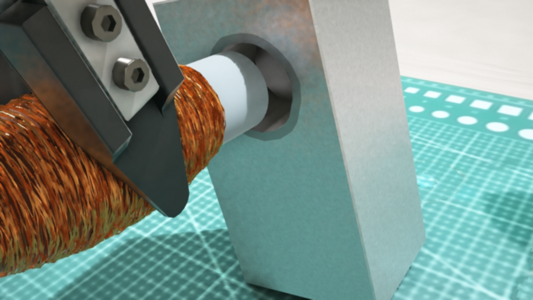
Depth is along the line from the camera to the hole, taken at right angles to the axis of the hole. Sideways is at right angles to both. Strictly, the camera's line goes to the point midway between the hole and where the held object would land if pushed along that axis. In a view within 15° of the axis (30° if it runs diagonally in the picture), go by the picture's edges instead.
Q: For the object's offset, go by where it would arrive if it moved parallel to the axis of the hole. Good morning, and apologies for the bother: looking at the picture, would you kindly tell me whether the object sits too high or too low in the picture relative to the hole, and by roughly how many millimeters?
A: Too high, by 2.2 mm
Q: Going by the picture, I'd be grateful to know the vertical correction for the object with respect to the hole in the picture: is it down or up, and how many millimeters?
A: Down, 2.2 mm
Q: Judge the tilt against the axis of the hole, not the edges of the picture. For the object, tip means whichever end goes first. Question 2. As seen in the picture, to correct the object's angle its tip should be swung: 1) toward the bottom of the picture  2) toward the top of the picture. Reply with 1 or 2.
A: 2
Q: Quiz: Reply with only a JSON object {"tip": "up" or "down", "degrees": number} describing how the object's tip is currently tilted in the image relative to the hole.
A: {"tip": "down", "degrees": 5.2}
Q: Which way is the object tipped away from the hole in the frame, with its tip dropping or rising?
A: dropping
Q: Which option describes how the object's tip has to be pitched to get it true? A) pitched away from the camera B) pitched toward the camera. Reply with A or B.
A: B
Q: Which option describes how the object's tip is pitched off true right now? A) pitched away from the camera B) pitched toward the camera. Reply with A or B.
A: A
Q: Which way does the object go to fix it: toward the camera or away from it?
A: Toward the camera, 2.6 mm.
